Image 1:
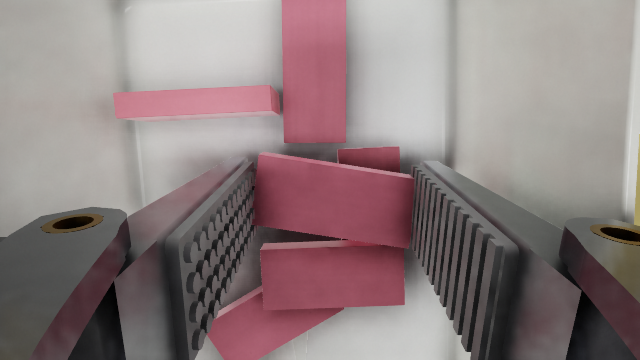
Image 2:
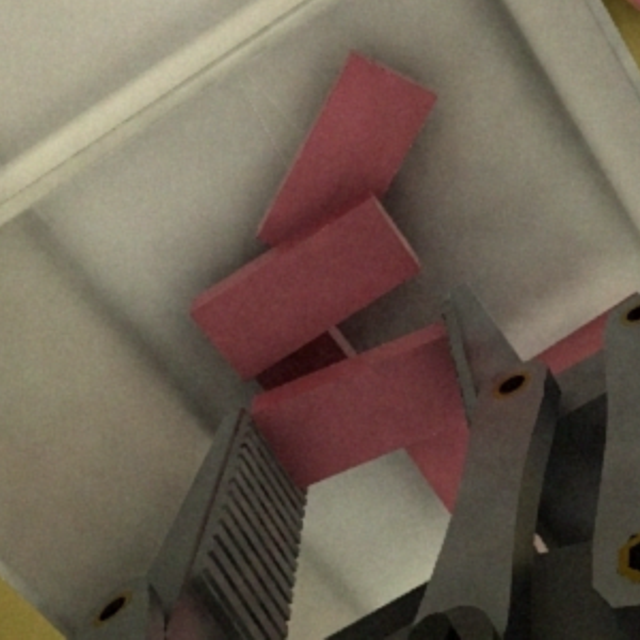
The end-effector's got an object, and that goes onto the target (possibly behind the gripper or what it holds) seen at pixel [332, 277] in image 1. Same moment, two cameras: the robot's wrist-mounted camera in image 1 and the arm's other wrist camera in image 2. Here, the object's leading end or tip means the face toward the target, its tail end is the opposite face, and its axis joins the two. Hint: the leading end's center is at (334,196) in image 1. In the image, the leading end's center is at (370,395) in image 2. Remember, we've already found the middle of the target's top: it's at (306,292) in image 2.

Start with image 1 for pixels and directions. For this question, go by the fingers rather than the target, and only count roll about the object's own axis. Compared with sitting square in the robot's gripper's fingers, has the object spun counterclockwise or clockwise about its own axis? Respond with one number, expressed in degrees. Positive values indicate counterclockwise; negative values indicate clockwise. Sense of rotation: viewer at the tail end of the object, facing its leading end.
-8
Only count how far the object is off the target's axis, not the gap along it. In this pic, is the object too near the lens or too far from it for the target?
Too near
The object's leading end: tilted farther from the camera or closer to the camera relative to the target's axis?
Closer
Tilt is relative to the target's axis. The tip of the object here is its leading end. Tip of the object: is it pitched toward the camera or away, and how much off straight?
Toward, 5°
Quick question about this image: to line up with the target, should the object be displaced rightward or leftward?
It should be displaced leftward.
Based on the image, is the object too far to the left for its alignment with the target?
No
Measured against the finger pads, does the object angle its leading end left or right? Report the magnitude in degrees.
0°
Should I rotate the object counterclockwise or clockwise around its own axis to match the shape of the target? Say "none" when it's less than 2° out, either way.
Counterclockwise
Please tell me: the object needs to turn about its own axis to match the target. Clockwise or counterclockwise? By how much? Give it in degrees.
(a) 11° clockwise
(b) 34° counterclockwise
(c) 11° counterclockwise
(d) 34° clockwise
c
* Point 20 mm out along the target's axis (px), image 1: (334,307)
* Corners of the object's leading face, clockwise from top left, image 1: (263,151), (416,175), (403,239), (254,216)
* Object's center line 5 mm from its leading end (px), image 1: (335,200)
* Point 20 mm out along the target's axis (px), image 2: (305,340)
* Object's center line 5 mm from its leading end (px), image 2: (371,407)
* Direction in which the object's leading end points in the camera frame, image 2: [-0.09, -0.19, 0.98]
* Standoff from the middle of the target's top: 3.8 mm
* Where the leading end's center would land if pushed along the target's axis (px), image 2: (369,385)
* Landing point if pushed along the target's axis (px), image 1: (334,194)
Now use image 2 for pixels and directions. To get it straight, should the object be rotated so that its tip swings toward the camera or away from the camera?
Toward the camera
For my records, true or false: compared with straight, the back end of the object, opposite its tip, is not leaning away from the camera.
True
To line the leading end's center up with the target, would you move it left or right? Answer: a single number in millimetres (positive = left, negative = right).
12.3
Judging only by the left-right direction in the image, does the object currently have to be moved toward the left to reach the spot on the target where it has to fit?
Yes
